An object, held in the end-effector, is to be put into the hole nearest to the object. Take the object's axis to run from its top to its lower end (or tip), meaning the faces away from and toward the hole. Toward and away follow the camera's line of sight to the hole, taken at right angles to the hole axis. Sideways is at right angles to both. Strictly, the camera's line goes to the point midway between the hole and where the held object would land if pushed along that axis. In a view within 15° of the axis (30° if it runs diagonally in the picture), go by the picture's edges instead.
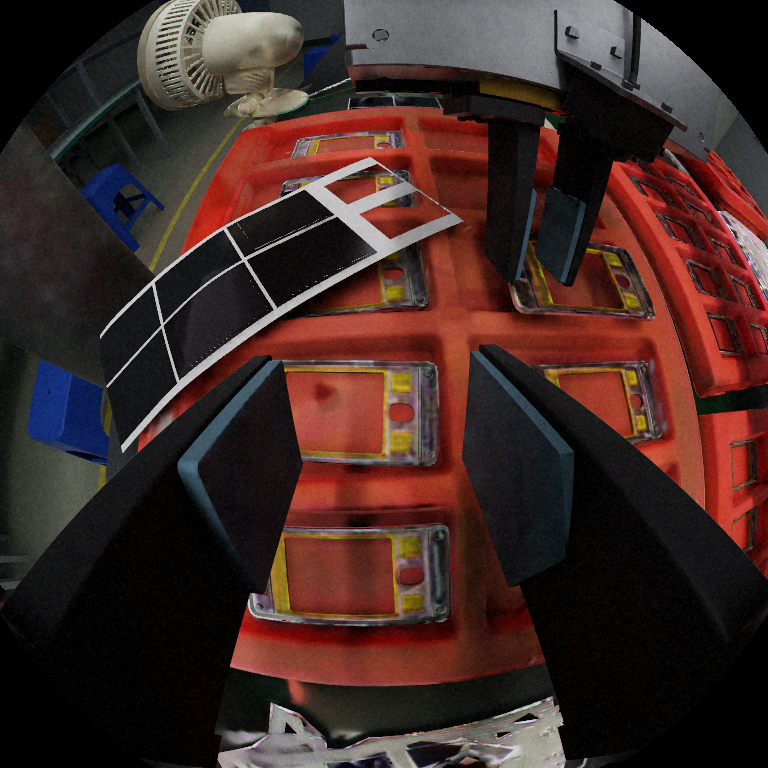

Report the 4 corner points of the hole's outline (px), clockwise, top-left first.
(444, 220), (611, 240), (647, 320), (464, 313)
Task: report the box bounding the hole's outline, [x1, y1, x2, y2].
[444, 220, 647, 320]
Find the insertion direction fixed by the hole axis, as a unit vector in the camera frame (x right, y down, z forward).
[0.02, 0.30, 0.96]
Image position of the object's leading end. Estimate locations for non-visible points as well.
(581, 277)
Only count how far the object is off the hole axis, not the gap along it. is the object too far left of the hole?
no
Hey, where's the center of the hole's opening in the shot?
(556, 266)
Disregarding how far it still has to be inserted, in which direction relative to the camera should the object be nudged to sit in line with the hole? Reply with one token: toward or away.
away
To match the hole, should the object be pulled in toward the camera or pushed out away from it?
Pushed out
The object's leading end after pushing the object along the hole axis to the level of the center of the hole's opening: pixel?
(569, 292)
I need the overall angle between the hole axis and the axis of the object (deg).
0
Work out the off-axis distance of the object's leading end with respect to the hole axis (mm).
18.0
